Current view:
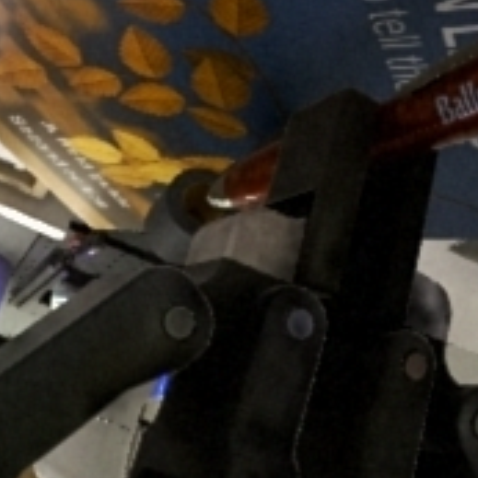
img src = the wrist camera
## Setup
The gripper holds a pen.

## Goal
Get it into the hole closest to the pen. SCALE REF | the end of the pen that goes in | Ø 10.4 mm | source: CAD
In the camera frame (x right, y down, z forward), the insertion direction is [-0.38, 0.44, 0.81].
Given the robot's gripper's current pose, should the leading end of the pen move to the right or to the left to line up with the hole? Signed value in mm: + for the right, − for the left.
1.0

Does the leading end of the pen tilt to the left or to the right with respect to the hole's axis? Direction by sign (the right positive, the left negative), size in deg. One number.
-7

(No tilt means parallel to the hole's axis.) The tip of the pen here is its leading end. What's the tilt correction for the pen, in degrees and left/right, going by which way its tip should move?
7° right

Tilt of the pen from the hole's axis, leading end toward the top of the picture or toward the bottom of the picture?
Up

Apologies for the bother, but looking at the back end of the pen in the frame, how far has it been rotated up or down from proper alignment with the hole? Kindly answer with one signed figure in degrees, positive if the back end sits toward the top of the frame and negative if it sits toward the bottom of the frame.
-10°

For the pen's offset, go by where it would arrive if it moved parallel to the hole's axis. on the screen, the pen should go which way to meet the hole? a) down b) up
b

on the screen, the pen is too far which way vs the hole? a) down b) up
a
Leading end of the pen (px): [213, 197]
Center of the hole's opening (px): [204, 202]
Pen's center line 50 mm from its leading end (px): [320, 156]
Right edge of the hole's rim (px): [224, 206]
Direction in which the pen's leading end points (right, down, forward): [-0.48, 0.26, 0.84]
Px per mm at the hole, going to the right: 3.5
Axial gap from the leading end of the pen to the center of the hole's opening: 10.5 mm
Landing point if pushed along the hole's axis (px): [200, 210]
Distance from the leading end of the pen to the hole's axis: 2.6 mm
